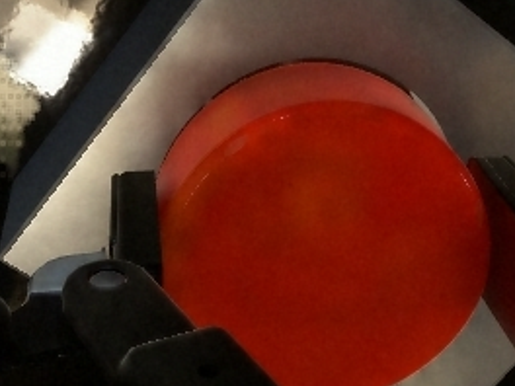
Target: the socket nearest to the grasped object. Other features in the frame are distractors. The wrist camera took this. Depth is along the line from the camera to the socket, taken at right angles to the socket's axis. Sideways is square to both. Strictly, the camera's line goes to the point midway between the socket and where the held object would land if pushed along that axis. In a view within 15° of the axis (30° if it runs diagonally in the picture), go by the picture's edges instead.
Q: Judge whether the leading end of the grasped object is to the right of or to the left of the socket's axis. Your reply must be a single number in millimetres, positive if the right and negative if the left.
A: -0.5

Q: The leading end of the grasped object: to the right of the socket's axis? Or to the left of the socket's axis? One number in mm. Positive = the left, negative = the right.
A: 0.5
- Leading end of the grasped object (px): x=301, y=208

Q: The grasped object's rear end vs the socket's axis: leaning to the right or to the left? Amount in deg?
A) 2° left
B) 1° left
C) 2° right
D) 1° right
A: A

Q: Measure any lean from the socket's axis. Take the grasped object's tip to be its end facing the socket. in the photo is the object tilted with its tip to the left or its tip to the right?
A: right
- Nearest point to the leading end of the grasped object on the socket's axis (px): x=305, y=210
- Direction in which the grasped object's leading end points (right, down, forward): [-0.03, -0.32, 0.95]
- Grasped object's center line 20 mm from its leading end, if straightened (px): x=325, y=259
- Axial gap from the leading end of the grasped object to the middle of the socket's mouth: 1.8 mm
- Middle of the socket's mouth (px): x=303, y=206
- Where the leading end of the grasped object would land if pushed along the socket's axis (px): x=299, y=204
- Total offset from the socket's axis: 0.8 mm
